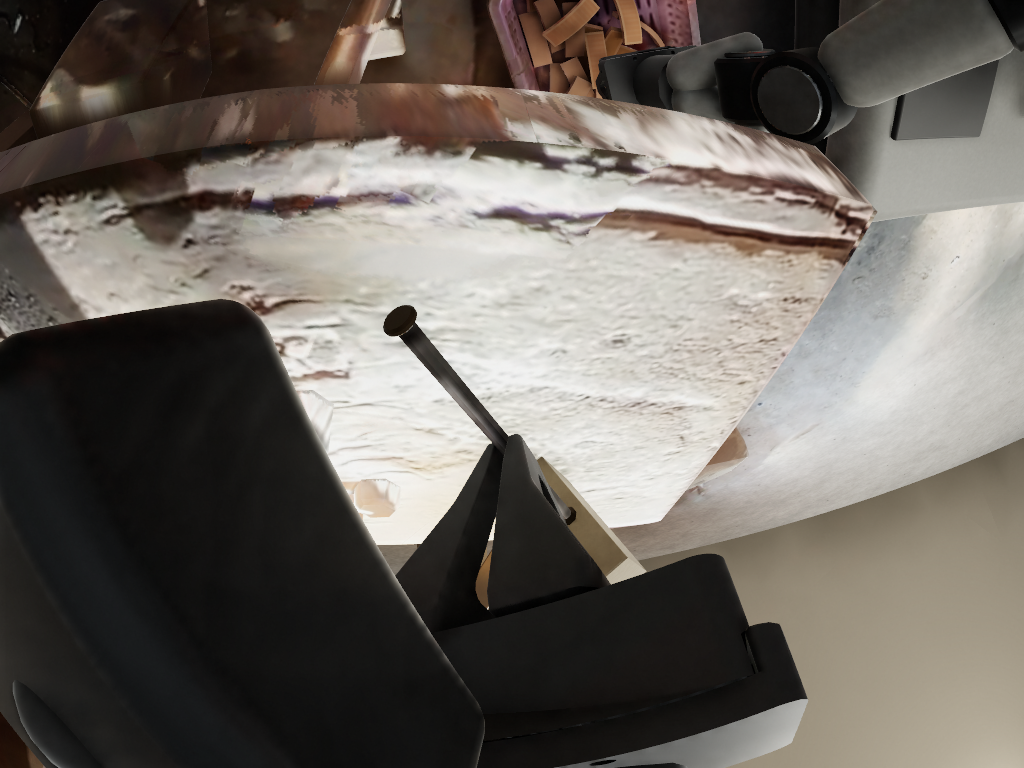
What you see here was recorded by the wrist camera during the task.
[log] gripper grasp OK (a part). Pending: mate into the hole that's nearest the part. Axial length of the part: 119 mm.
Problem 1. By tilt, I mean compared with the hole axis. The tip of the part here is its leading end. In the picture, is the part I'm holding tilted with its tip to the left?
Yes
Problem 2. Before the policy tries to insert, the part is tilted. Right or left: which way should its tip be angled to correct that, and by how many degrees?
Right, 4 degrees
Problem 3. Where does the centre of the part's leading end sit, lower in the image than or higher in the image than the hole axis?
Lower
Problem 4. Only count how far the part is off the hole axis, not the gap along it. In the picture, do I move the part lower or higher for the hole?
Move it higher in the picture.
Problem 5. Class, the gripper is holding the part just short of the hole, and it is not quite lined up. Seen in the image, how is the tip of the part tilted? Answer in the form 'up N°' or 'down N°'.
down 4°
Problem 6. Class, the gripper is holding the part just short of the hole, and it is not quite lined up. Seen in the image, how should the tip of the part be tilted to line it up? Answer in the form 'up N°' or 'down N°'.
up 4°
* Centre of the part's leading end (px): (565, 513)
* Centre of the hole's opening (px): (567, 515)
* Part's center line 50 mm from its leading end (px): (516, 457)
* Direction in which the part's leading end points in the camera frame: [0.40, 0.56, 0.72]
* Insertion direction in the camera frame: [0.46, 0.49, 0.74]
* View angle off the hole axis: 28 degrees
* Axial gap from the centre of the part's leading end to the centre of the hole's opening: 15.4 mm
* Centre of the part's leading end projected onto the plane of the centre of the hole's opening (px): (578, 523)
